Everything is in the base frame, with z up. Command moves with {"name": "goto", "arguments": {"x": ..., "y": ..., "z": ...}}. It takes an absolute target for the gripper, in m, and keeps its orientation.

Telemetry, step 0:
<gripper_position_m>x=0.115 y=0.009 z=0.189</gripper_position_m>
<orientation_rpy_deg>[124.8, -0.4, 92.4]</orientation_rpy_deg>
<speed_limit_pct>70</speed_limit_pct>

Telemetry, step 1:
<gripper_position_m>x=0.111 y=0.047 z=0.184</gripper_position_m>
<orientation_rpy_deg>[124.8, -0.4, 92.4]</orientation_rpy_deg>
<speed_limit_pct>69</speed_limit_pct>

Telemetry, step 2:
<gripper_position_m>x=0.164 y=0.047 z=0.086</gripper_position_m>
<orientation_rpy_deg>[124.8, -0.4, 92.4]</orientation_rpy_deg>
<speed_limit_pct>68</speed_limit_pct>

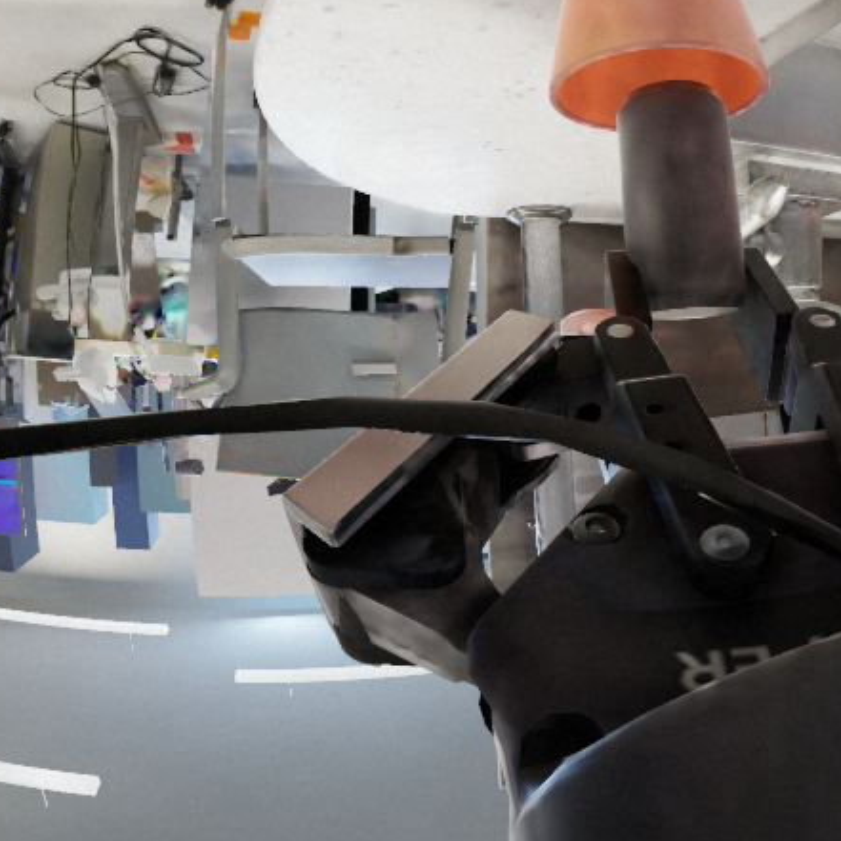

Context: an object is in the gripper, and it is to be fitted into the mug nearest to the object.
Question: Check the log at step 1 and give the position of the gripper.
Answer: x=0.111 y=0.047 z=0.184
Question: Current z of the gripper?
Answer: 0.086
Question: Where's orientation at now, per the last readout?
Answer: [124.8, -0.4, 92.4]
